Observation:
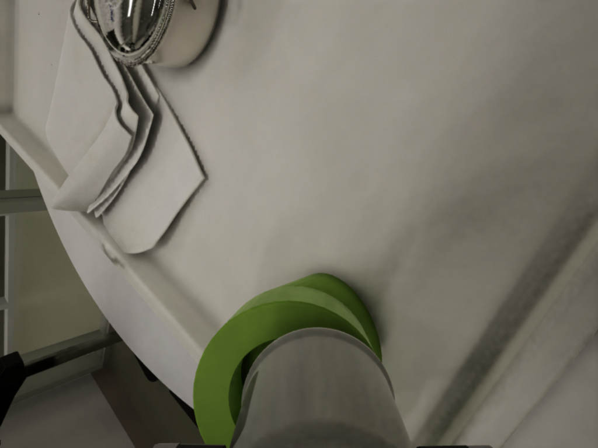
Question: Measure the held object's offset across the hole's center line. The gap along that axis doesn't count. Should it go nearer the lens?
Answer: No

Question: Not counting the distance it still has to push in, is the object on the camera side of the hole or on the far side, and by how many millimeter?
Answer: On the camera side, 13.3 mm.

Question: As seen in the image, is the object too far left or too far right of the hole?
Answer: Too far right

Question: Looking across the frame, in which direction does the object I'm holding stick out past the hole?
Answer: To the right.

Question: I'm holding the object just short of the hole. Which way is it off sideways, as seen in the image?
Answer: Right.
